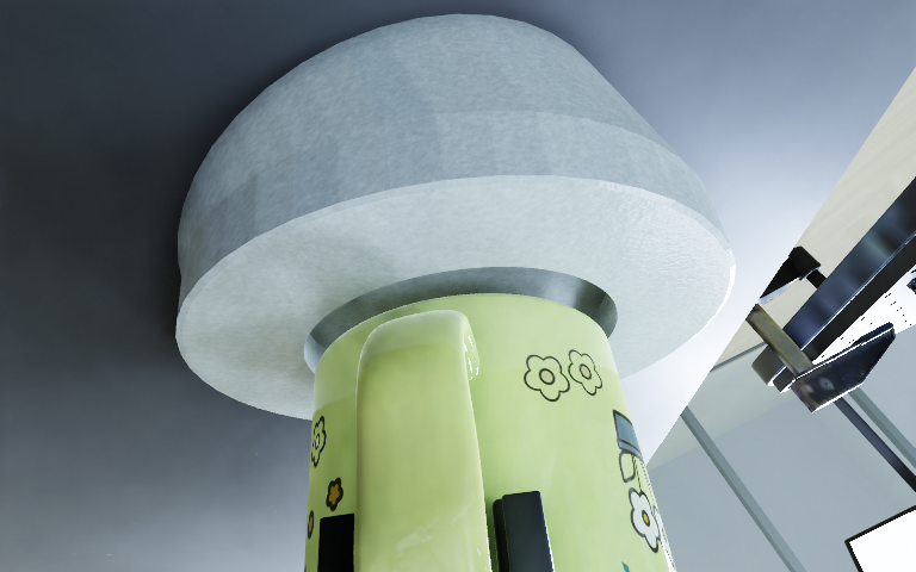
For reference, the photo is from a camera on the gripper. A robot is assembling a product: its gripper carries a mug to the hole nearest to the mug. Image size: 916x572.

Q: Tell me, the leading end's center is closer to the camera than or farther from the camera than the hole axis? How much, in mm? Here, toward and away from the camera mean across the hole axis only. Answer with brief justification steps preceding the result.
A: Leading end at [463, 371], hole at [462, 347]
Gap along the axis ≈ 4.9 mm
Pushed straight in, it lands at [461, 356]
Its miss has a component of 7.9 px farther from the camera
Scale that way ≈ 1.34 px/mm
Offset = 7.9 / 1.34 = 5.9 mm
=> farther, 5.9 mm
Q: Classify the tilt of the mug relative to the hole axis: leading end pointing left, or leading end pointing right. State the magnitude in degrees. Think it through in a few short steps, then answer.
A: Leading end at [463, 371]
50 mm back along its center line: [485, 559]
If it were straight, that would be at [488, 560]
The difference has a component of 3.2 px left
At about 4.09 px/mm, that's 3.2 / 4.09 = 0.8 mm
Its tail end leans asin(0.8 / 50) = 1° that way, so its leading end points right
=> right, 1 deg
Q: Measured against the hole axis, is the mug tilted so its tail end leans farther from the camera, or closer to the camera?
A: closer
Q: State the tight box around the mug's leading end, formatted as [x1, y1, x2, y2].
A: [316, 290, 607, 426]
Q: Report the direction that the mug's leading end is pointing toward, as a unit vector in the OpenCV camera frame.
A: [-0.10, -0.82, 0.56]
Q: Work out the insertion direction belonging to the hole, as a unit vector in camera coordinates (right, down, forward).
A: [-0.12, -0.87, 0.48]
